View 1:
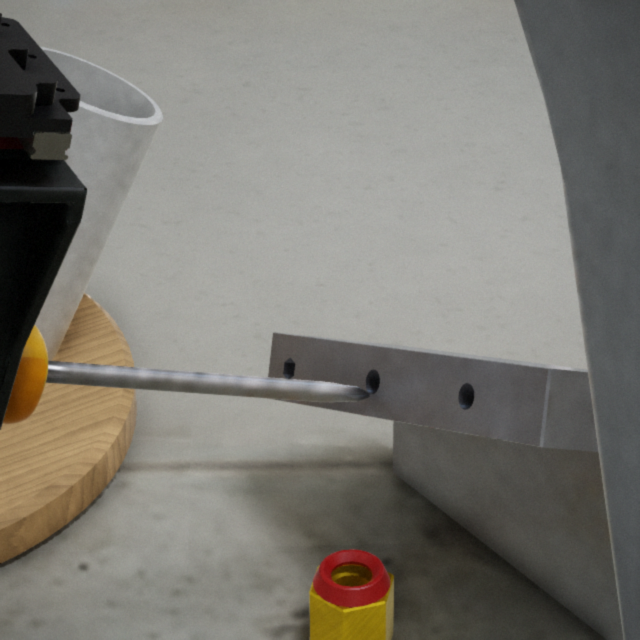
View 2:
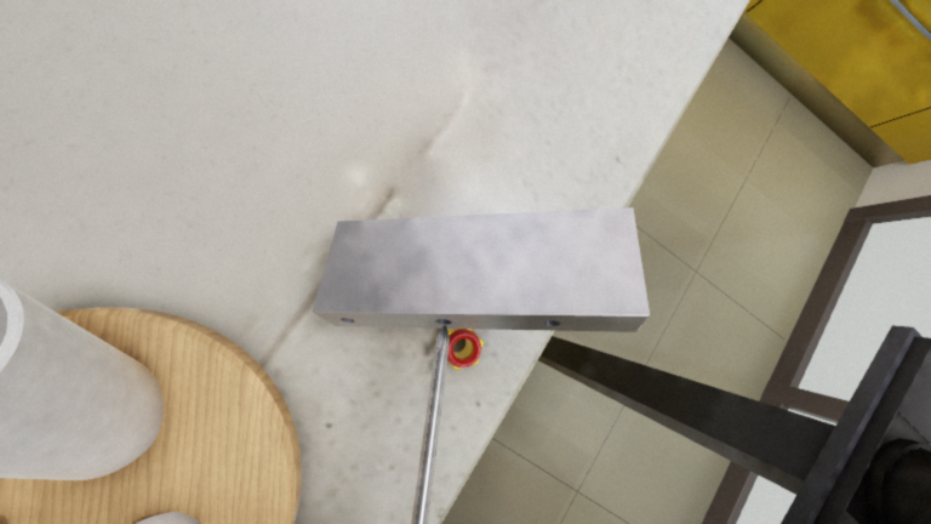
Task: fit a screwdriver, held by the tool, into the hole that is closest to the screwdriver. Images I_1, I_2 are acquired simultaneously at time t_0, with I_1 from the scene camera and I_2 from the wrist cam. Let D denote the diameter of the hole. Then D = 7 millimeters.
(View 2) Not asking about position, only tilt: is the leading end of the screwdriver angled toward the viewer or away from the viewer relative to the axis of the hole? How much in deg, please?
Toward, 1°
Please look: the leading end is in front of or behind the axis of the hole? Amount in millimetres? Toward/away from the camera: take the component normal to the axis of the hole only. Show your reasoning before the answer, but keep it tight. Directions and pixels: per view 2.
View 2: leading end at [445, 325], hole at [443, 321]
View 1: leading end at [369, 395], hole at [372, 381]
Let g be the gap along the axis, d the offset away from view 2's camera, and s the offset to the right in view 2
s ≈ 0.7 mm
In view 2 it looks 1.5 mm out along the axis: 0.96 g + 0.29 d = 1.5
In view 1 it looks 3.8 mm across the axis (down is positive): 0.95 d + 0.31 s = 3.8
Solving: g = 0.4 mm, d = 3.8 mm
So: Behind, 3.8 mm
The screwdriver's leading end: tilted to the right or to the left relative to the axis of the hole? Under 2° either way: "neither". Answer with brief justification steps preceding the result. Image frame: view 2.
Leading end at [445, 325]
50 mm back along its center line: [427, 456]
If it were straight, that would be at [431, 456]
The difference has a component of 3.1 px to the left
At about 2.71 px/mm, that's 3.1 / 2.71 = 1.1 mm
Its rear end leans asin(1.1 / 50) = 1° that way, so its leading end points to the right
So: neither
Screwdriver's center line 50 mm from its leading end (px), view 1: [211, 383]
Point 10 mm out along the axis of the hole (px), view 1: [342, 379]
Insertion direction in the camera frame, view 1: [0.84, 0.09, 0.54]
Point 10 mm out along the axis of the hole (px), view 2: [441, 345]
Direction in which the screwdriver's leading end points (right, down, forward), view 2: [0.10, -0.90, 0.43]
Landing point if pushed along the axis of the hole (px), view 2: [445, 324]
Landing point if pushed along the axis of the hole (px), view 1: [370, 395]
